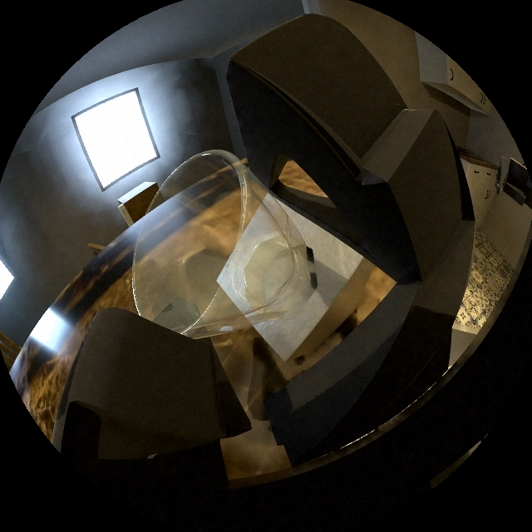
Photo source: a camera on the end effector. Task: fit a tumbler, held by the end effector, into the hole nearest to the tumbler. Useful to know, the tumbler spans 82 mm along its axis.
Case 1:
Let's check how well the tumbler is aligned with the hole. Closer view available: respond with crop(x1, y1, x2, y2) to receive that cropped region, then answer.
crop(120, 170, 440, 490)
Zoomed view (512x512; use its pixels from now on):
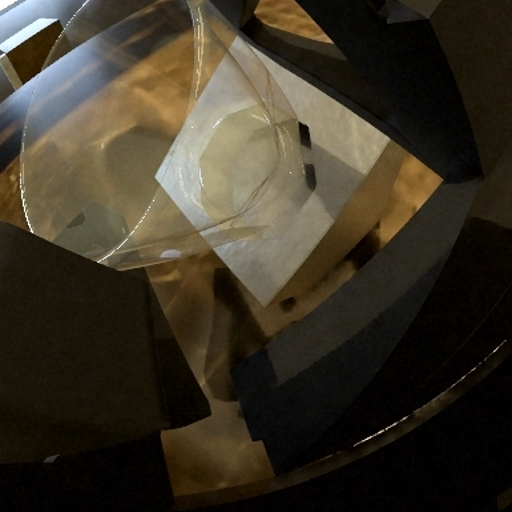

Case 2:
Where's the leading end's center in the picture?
(241, 161)

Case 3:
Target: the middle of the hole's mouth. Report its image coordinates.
(250, 170)

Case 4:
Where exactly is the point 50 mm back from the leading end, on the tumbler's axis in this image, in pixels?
(162, 134)

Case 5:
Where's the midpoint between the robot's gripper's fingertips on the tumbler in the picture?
(160, 126)

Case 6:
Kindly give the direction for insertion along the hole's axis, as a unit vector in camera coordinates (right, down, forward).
[0.60, 0.20, 0.78]

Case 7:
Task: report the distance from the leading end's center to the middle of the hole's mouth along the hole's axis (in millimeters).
16.4 mm

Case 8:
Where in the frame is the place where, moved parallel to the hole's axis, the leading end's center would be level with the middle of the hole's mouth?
(260, 167)

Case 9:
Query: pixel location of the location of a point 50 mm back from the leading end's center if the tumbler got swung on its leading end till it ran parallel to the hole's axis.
(152, 134)

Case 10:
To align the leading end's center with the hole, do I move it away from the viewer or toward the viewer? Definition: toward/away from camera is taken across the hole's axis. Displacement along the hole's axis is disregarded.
Away

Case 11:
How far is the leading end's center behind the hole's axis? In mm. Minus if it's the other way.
-5.7

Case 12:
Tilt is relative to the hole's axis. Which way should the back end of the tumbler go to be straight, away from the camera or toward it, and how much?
Away from the camera, 6 degrees.

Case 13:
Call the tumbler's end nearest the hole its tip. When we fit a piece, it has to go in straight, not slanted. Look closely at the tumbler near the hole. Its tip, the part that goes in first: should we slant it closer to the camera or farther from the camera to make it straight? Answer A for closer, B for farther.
A
